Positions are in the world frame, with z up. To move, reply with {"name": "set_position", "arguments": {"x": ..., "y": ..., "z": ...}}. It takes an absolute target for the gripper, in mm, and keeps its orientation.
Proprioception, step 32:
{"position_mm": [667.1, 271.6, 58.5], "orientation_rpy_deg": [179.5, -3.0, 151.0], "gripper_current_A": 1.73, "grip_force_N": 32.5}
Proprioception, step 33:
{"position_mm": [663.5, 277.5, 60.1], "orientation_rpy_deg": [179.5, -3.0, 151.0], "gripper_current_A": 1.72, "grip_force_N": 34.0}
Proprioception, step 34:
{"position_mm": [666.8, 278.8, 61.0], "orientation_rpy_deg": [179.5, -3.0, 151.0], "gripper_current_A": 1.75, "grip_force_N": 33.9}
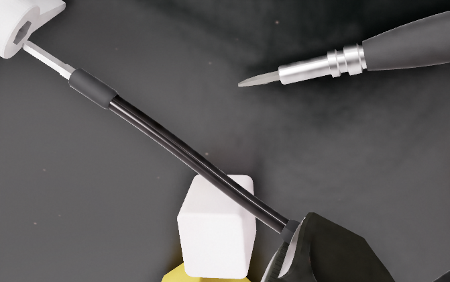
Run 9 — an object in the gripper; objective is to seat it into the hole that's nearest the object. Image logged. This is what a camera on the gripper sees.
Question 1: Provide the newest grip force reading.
33.9 N
